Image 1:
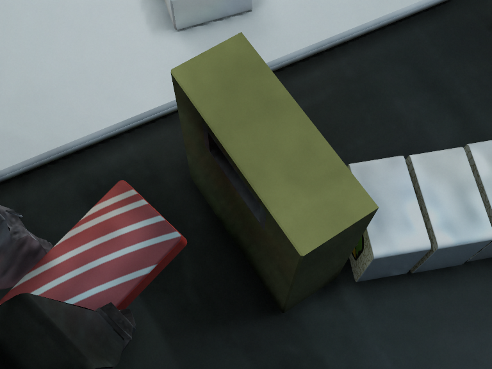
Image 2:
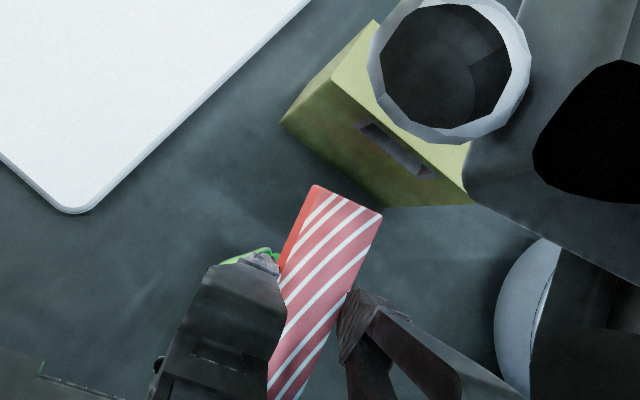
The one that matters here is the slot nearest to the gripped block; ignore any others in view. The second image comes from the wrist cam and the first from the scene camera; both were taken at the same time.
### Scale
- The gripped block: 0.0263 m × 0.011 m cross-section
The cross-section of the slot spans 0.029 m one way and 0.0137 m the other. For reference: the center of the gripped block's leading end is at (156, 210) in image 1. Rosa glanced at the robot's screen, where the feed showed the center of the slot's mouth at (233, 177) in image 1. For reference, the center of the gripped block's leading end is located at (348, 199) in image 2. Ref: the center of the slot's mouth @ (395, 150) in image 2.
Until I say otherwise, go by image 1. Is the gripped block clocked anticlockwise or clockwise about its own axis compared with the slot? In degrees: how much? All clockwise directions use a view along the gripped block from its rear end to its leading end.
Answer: clockwise, 4 degrees

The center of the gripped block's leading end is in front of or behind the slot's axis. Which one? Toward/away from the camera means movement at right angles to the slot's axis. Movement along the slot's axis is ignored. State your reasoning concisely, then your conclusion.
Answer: Image 1: leading end at (156, 210), slot at (233, 177)
Image 2: leading end at (348, 199), slot at (395, 150)
Let g be the gap along the axis, d the offset away from image 1's camera, and s the offset downward in image 1
s ≈ -3.3 mm
In image 1 it looks 25.2 mm out along the axis: 0.98 g + 0.2 d = 25.2
In image 2 it looks -4.2 mm across the axis (right is positive): -0.61 d + 0.79 s = -4.2
Solving: g = 25.2 mm, d = 2.6 mm
Final answer: behind

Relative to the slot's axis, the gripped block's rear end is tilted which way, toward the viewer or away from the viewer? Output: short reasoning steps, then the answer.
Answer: If it were straight, the gripped block would be seen about 86° from end-on
It's seen about 91° from end-on
Its rear end leans 91 - 86 = 5° away from the viewer, so its leading end points toward the viewer
Final answer: away

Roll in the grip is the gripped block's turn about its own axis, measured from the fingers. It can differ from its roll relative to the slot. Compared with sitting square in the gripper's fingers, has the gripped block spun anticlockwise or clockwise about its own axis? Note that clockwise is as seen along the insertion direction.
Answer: clockwise

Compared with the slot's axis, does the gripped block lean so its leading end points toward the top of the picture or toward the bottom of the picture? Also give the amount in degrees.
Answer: up, 15 degrees
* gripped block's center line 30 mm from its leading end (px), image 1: (84, 283)
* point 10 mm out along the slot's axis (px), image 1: (205, 193)
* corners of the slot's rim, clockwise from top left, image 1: (207, 131), (260, 206), (259, 222), (209, 151)
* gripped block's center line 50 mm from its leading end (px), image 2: (290, 325)
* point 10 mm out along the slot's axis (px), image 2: (380, 172)
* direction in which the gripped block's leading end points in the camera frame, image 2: [0.42, -0.91, -0.02]
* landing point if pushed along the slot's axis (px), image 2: (385, 144)
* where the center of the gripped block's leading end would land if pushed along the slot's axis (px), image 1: (226, 168)
